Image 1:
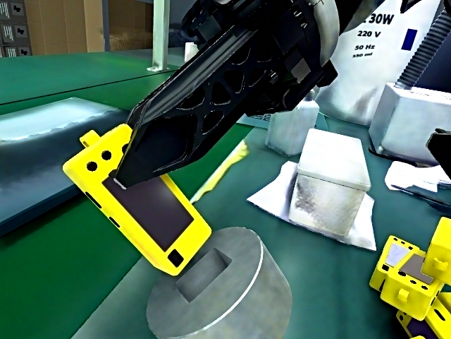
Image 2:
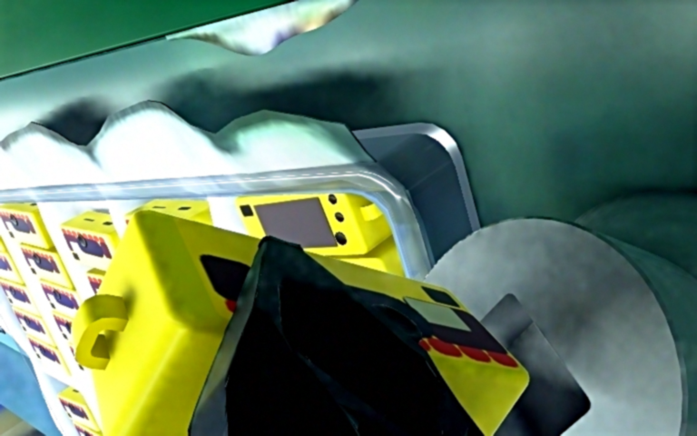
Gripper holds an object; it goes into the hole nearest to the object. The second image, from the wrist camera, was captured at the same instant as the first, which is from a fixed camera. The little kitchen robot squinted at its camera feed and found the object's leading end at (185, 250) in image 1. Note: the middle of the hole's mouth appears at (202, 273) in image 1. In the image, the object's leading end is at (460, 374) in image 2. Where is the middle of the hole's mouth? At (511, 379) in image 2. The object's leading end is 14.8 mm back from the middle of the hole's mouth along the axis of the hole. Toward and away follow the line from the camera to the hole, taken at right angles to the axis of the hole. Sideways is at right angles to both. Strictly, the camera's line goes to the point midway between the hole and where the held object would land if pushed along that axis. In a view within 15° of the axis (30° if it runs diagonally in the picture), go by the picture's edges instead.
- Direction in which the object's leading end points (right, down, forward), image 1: [0.54, 0.77, 0.34]
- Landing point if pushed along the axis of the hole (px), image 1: (202, 273)
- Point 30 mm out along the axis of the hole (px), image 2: (399, 368)
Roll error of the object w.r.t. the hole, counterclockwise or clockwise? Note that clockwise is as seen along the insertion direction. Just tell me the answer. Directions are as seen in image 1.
Counterclockwise
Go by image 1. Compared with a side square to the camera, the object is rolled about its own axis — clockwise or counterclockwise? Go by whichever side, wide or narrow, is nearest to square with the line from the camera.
Counterclockwise
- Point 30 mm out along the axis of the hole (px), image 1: (166, 225)
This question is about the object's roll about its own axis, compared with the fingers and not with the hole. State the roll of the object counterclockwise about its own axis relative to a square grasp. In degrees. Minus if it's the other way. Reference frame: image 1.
14
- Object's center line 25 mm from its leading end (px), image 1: (150, 211)
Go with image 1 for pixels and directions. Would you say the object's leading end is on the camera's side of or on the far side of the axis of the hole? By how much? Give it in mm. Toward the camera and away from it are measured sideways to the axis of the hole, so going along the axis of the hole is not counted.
0.1 mm to the camera's side
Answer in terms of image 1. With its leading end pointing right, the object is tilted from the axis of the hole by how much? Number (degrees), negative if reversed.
3
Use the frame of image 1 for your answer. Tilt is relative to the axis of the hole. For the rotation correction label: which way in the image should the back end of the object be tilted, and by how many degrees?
Right, 3°
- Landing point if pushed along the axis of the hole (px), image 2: (510, 379)
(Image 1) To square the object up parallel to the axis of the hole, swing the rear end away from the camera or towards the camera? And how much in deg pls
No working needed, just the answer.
1° away
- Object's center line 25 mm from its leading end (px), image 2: (349, 357)
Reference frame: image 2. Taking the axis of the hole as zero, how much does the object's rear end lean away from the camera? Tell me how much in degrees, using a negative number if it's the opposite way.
2
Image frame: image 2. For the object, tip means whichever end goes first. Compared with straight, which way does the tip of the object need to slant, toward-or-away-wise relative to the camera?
Away from the camera
